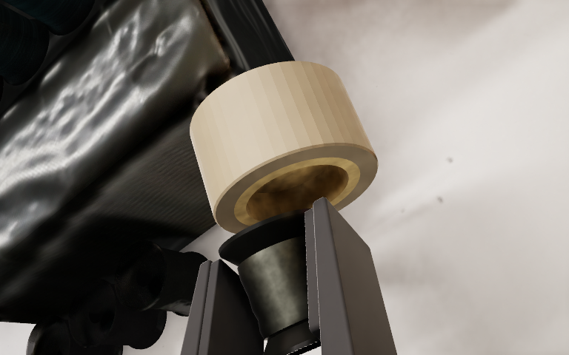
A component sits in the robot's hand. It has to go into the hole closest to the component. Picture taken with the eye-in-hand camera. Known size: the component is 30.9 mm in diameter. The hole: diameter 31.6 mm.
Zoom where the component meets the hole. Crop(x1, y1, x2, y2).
crop(120, 85, 390, 355)
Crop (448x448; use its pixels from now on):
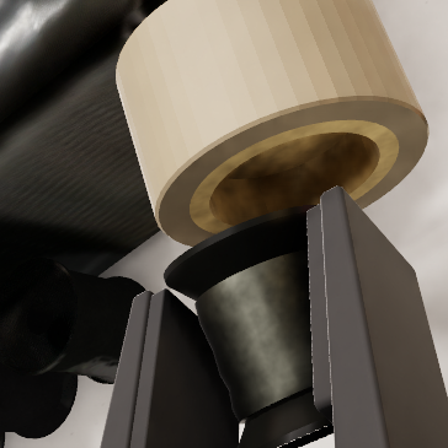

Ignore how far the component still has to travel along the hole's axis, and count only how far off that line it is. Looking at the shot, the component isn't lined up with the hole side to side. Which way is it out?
Left

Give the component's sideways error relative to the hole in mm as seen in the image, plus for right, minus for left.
-11.6 mm

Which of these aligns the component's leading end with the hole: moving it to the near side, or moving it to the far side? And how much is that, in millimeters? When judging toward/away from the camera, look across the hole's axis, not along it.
1.3 mm to the near side

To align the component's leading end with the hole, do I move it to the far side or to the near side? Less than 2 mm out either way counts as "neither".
neither

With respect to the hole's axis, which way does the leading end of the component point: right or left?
left

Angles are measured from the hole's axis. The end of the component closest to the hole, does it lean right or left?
It leans left.

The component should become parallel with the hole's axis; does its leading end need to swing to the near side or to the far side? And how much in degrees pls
9° to the far side

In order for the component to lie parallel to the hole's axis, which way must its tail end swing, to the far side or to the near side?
near side
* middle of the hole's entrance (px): (295, 182)
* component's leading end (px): (247, 245)
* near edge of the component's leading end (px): (237, 224)
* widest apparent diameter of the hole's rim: 179 px
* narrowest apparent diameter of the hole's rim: 76 px
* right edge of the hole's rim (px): (380, 152)
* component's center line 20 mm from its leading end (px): (291, 352)
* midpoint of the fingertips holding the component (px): (272, 287)
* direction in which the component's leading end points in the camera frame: [-0.37, -0.87, 0.31]
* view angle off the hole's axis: 65°
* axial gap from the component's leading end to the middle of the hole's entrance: 7.8 mm
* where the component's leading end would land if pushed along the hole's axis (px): (234, 207)
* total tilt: 9°
